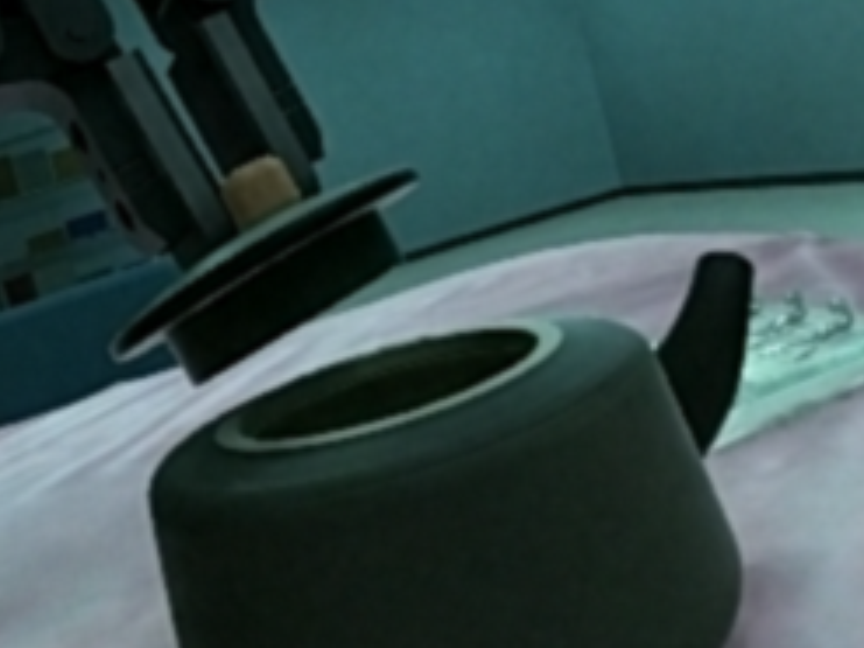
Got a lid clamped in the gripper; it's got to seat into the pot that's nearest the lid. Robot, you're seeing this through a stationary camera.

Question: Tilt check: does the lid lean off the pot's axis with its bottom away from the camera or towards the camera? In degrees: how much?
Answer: Towards, 6 degrees
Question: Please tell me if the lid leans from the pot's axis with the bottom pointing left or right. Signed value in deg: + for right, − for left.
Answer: 14
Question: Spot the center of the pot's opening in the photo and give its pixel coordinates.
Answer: (386, 378)
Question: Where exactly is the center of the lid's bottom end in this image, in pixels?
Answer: (300, 323)
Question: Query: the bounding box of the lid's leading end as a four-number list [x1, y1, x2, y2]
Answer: [194, 260, 406, 388]
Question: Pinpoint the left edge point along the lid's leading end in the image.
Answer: (195, 387)
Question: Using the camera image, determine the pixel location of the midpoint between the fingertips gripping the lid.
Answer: (232, 202)
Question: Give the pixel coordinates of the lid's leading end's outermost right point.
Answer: (406, 260)
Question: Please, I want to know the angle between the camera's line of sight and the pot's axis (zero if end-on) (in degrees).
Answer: 78 degrees
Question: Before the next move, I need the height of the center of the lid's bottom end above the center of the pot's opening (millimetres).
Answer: 11.0 mm
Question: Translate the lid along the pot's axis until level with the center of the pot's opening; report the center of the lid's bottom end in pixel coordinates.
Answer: (319, 385)
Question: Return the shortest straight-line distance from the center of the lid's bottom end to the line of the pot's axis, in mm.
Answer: 15.8 mm
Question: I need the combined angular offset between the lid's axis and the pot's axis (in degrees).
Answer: 15 degrees
